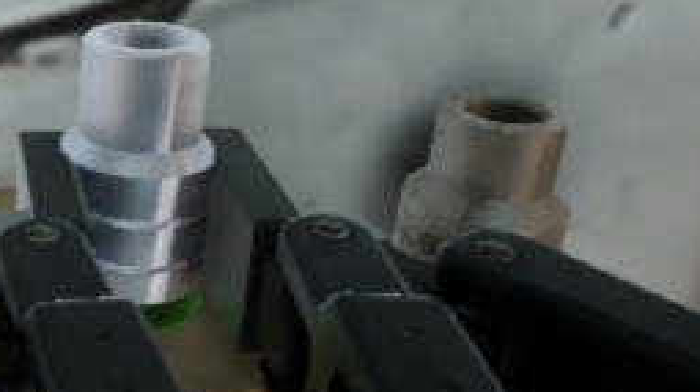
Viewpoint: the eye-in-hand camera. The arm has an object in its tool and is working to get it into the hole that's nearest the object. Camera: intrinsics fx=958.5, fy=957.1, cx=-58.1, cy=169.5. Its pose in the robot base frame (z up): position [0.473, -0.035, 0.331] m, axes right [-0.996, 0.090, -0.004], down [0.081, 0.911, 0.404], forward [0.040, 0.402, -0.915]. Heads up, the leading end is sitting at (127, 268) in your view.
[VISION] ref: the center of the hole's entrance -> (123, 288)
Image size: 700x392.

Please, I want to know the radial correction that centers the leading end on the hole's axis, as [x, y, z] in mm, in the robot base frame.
[-0.2, 0.0, -2.8]
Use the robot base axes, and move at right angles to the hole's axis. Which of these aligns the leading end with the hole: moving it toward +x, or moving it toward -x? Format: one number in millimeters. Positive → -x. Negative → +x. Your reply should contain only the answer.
0.2
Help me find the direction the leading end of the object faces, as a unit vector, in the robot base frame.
[0.09, 1.00, 0.00]
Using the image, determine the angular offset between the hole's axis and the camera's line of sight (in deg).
60
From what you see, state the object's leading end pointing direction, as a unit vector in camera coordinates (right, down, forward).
[0.00, 0.92, 0.40]
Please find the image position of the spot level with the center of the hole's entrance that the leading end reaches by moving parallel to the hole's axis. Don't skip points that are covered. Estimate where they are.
(125, 297)
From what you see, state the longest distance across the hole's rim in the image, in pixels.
151
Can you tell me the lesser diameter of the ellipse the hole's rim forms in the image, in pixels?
75
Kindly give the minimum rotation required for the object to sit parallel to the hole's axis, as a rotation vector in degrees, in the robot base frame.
[0, 0, 1]
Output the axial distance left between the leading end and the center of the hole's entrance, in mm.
5.8
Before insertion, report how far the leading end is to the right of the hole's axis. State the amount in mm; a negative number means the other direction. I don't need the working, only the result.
0.4
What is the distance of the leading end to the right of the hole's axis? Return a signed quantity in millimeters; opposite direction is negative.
0.4
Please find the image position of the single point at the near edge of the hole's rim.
(120, 329)
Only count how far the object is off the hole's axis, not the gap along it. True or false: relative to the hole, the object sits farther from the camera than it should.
False
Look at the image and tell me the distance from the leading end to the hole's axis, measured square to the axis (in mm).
2.8
